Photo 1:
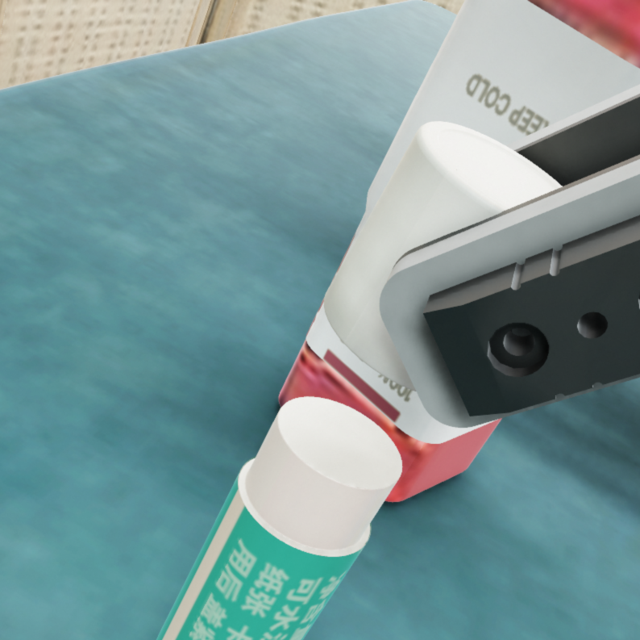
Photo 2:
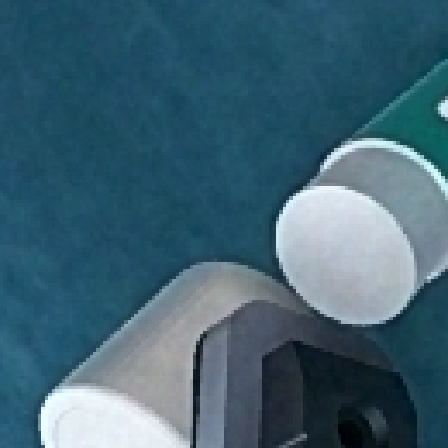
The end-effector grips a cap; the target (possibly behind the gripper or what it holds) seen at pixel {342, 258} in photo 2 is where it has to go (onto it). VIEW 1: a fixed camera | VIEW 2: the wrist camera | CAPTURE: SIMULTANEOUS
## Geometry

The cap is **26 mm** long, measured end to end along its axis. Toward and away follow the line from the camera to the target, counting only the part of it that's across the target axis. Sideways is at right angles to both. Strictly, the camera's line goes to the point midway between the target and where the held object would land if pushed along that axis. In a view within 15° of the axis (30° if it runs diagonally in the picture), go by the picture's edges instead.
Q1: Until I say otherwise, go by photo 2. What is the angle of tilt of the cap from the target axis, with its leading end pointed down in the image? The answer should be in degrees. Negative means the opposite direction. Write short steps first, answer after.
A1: Leading end at (249, 347)
10 mm back along its center line: (206, 394)
If it were straight, that would be at (203, 390)
The difference has a component of 4.6 px down in the image
At about 8.49 px/mm, that's 4.6 / 8.49 = 0.5 mm
Its tail end leans asin(0.5 / 10) = 3° that way, so its leading end points up in the image
=> -3

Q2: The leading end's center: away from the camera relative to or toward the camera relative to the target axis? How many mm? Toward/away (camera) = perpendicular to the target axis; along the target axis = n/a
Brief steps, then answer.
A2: Photo 2: leading end at (249, 347), target at (342, 258)
Photo 1: leading end at (401, 338), target at (341, 440)
Let g be the gap along the axis, d the offset away from photo 2's camera, and s the offset downward in photo 2
s ≈ -0.3 mm
In photo 2 it looks 16.0 mm out along the axis: 0.65 g + 0.76 d = 16.0
In photo 1 it looks 16.7 mm out along the axis: 0.85 g - 0.51 d + 0.11 s = 16.7
Solving: g = 21.4 mm, d = 2.8 mm
=> Away, 2.8 mm

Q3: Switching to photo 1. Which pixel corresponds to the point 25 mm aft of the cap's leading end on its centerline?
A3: (503, 182)

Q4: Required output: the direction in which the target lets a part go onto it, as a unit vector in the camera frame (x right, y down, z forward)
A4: [-0.37, 0.69, 0.62]

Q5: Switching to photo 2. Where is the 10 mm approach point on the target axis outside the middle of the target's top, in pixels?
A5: (307, 293)

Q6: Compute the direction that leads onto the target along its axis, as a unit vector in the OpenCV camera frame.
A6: [0.53, -0.38, 0.76]

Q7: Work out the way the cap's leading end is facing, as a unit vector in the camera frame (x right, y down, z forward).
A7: [0.50, -0.44, 0.75]

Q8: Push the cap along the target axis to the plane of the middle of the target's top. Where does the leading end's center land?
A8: (330, 268)

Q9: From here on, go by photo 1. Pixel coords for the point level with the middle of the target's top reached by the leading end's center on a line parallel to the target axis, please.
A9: (338, 449)

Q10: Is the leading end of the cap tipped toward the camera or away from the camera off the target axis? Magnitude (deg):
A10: Away, 1°
